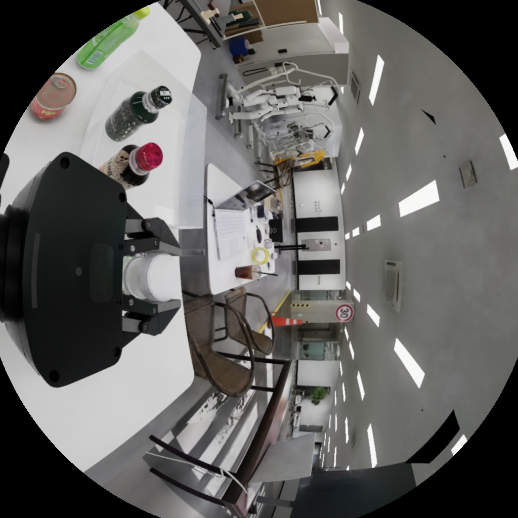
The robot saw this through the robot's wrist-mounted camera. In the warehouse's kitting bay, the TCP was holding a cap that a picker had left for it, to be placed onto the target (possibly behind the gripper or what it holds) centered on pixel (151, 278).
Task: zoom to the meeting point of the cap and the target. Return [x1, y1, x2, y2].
[90, 230, 190, 330]
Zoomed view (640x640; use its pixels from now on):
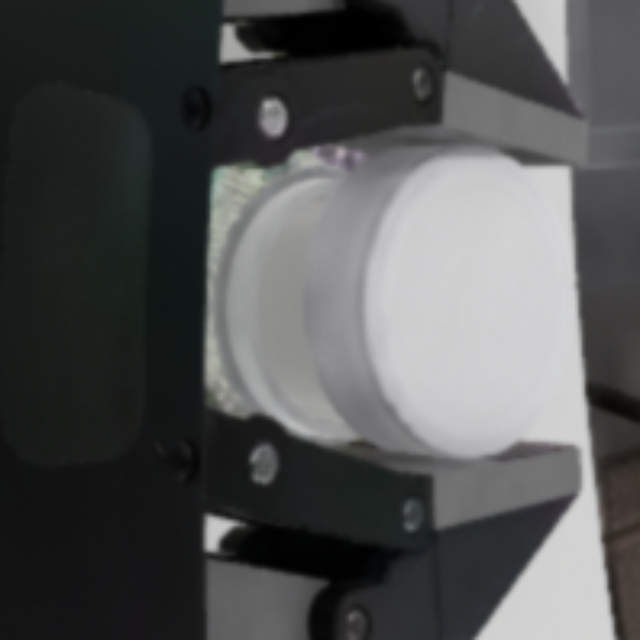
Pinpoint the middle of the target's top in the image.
(390, 310)
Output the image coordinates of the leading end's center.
(417, 300)
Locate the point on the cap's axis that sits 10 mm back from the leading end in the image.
(470, 302)
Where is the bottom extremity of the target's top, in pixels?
(390, 433)
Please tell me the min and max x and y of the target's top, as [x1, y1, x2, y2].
[296, 187, 473, 433]
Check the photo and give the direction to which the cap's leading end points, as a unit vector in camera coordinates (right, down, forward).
[-0.96, 0.03, 0.28]
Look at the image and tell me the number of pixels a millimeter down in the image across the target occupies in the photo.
7.0
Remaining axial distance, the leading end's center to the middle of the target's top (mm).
18 mm
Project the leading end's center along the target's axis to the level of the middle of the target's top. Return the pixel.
(334, 296)
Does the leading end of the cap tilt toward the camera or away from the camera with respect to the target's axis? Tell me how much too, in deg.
toward, 1°
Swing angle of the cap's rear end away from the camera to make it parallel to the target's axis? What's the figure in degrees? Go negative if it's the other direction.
-1
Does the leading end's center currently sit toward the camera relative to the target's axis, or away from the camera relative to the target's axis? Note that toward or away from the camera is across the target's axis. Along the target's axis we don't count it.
toward
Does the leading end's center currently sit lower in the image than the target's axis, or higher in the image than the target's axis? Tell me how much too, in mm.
higher, 2 mm
